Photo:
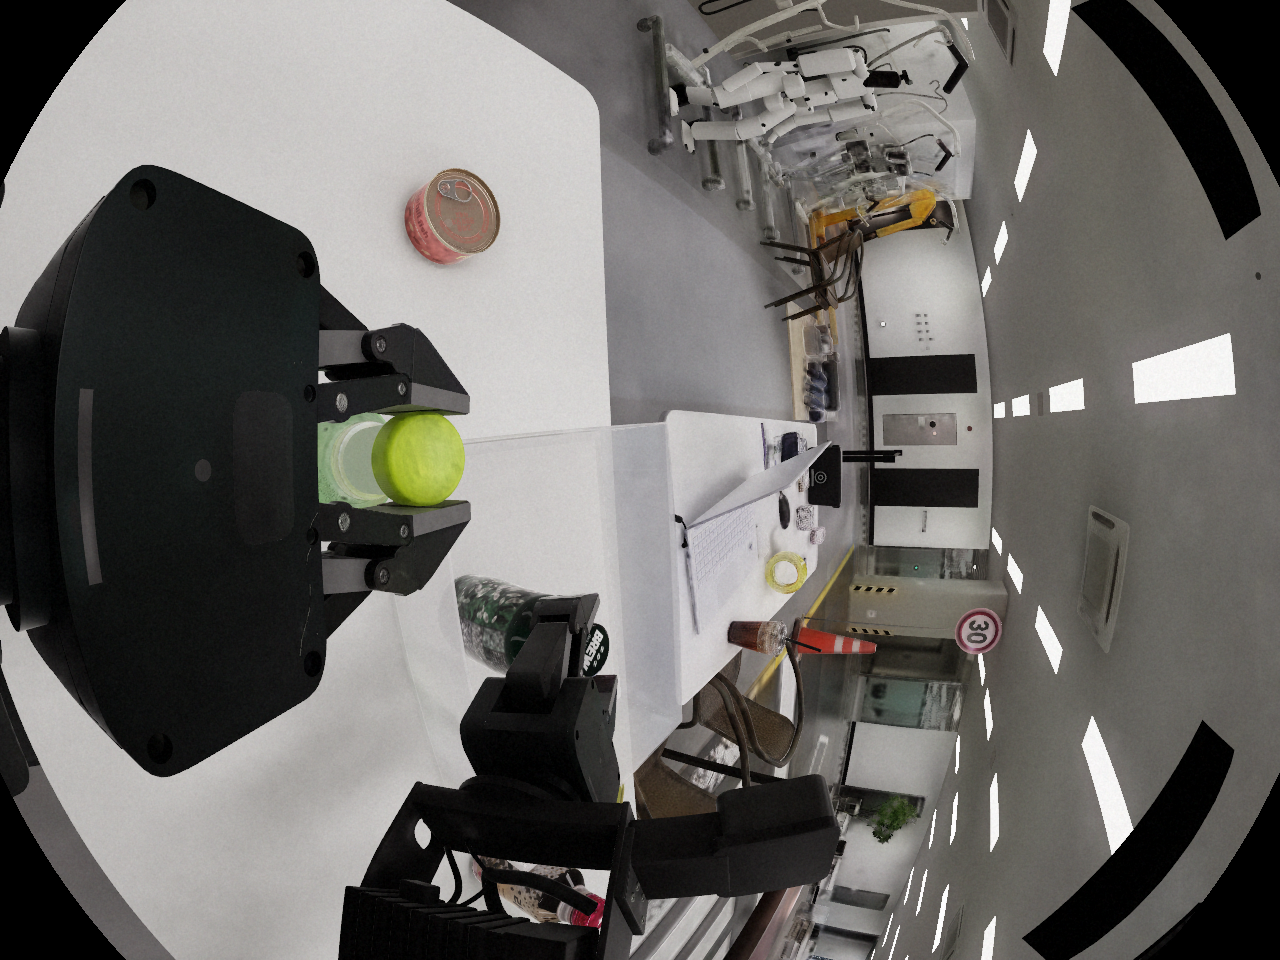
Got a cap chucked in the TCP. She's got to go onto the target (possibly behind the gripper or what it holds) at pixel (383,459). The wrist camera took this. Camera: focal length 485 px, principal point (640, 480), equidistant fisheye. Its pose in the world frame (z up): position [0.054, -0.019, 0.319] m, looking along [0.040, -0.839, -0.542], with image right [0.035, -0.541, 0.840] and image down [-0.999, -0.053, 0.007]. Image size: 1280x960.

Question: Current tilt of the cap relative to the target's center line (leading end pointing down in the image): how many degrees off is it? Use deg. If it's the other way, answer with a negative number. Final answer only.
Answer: 0

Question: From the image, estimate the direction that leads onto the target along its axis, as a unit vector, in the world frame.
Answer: [0.00, 0.00, -1.00]

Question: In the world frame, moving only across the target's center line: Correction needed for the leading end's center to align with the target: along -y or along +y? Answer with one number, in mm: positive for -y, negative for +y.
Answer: 1.9

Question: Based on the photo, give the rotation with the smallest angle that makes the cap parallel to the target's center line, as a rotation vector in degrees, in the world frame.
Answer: [2, 1, 0]

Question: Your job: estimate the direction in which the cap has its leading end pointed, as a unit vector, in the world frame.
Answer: [0.01, -0.03, -1.00]

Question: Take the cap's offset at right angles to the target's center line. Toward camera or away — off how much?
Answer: 1.9 mm toward the camera.

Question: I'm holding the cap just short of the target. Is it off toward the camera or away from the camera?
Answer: It's off toward the camera.
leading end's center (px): (411, 459)
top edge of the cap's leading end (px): (410, 412)
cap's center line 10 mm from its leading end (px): (426, 458)
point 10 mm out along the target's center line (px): (395, 459)
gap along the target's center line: 25.3 mm
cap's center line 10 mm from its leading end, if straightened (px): (427, 458)
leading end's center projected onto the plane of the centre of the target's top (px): (379, 460)
